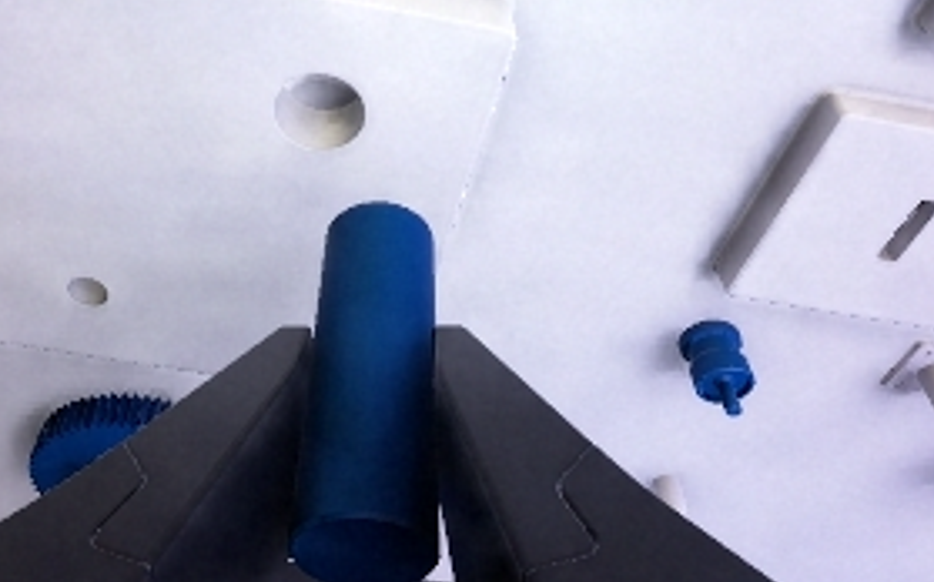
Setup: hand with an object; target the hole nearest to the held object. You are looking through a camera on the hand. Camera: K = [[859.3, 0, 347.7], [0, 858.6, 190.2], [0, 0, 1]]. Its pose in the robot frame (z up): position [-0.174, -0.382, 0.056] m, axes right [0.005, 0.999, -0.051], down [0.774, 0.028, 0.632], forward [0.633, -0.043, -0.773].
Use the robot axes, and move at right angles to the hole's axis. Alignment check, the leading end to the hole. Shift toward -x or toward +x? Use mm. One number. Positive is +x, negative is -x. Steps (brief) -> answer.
Move to the right ≈ -11.7 mm, along [0.07, 1.00, 0.00]
Move further from the camera ≈ 3.4 mm, along [1.00, -0.07, 0.00]
x: -11.7 × 0.07 + 3.4 × 1.0 = 2.6 mm
Answer: +2.6
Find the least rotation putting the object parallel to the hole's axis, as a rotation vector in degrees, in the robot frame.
[-1, 0, 0]
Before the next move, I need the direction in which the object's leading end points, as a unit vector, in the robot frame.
[0.00, 0.01, -1.00]
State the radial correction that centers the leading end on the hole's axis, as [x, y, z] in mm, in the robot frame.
[2.5, -12.0, 0.0]
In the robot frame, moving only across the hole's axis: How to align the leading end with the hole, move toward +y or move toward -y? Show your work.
Move to the right ≈ -11.7 mm, along [0.07, 1.00, 0.00]
Move further from the camera ≈ 3.4 mm, along [1.00, -0.07, 0.00]
y: -11.7 × 1.0 + 3.4 × -0.07 = -11.9 mm
Answer: -y
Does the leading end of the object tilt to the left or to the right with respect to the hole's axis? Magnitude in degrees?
right, 1°
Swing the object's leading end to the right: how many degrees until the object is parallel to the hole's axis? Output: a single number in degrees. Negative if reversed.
-1
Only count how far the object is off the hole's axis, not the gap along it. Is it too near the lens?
Yes
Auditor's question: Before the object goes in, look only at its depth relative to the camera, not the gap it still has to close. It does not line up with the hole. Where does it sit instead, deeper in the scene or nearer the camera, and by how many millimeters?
Nearer the camera, 3.4 mm
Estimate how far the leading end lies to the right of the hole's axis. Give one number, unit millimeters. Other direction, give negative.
+11.7
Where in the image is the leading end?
[379, 240]
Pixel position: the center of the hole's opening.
[319, 113]
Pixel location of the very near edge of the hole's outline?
[321, 74]
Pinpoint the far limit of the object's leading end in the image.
[374, 278]
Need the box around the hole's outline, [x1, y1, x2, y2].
[274, 74, 364, 150]
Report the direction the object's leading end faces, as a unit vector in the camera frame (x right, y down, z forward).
[0.06, -0.63, 0.77]
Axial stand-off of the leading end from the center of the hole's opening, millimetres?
36.8 mm
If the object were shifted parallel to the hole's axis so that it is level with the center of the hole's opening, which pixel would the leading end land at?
[384, 104]
